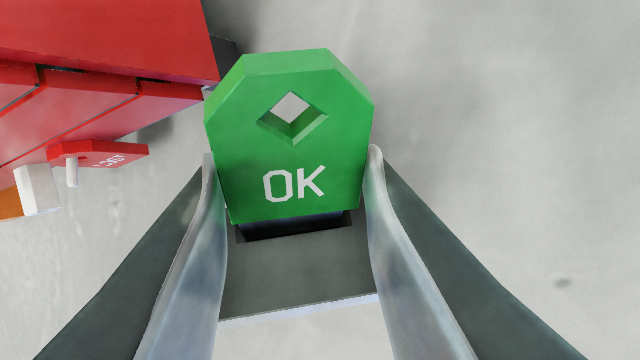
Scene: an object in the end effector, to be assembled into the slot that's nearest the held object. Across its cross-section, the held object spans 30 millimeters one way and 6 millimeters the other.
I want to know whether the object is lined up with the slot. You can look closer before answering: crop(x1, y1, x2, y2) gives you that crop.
crop(130, 10, 440, 320)
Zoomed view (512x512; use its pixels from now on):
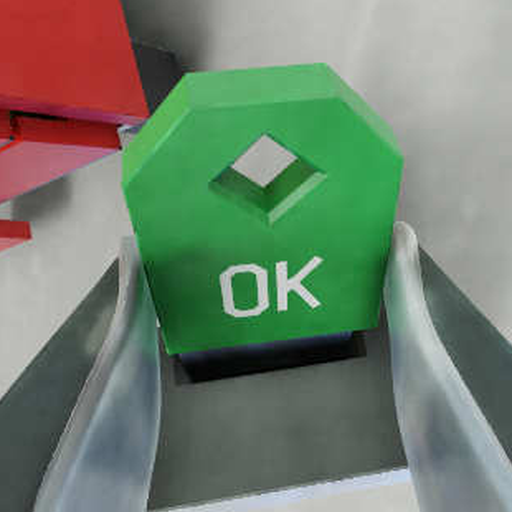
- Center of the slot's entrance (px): (270, 350)
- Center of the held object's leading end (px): (272, 325)
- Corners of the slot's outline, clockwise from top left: (171, 344), (359, 315), (368, 356), (175, 386)
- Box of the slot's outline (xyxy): [171, 315, 368, 386]
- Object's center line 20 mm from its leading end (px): (267, 227)
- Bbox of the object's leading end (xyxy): [166, 296, 377, 356]
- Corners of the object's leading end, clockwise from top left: (166, 321), (368, 296), (377, 328), (167, 356)
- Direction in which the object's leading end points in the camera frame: [-0.02, 0.64, 0.77]
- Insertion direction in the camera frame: [-0.06, 0.38, 0.92]

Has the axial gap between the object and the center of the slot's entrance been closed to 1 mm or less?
No
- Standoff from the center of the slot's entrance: 12.2 mm
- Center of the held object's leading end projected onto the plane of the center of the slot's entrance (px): (272, 349)
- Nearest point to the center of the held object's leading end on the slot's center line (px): (269, 326)

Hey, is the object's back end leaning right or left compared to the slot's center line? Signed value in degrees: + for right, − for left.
-1.2

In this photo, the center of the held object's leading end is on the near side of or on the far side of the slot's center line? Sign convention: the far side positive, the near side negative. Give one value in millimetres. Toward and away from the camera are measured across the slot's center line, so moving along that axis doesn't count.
0.1

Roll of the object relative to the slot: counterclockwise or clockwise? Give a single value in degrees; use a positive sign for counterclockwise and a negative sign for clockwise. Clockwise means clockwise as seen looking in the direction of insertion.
-0.9

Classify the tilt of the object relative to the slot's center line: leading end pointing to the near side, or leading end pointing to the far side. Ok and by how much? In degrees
17.5° to the near side

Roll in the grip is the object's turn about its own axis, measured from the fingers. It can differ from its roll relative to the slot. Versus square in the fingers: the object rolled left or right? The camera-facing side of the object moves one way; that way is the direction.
Right
